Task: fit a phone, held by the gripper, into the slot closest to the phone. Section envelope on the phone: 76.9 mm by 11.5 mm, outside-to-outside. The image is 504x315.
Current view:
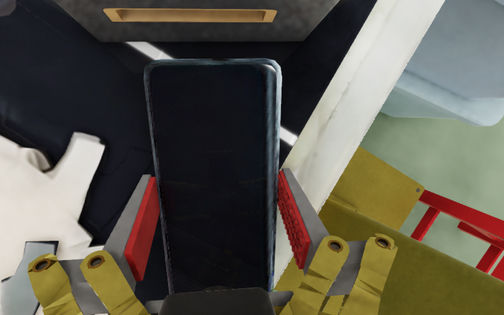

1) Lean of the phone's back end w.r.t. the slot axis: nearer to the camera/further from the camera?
Further

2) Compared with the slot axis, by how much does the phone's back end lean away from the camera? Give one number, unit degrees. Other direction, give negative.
+5

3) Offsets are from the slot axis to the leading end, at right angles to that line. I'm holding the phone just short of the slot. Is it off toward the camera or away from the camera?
It's off away from the camera.

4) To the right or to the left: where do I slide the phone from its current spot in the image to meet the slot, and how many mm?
To the left, 9 mm

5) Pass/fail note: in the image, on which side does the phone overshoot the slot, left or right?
Right

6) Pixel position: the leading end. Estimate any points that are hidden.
[212, 59]

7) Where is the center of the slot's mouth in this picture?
[193, 15]

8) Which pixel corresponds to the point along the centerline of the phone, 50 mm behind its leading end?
[216, 148]

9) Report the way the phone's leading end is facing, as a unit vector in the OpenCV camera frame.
[-0.03, -0.97, -0.24]

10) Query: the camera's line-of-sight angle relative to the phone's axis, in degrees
78°

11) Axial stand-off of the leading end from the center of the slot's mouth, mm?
22 mm

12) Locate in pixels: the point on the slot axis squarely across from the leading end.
[196, 58]

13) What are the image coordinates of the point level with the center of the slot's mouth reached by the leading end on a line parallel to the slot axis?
[210, 17]

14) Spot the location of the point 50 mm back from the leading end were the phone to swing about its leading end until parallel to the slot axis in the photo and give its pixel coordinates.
[217, 149]
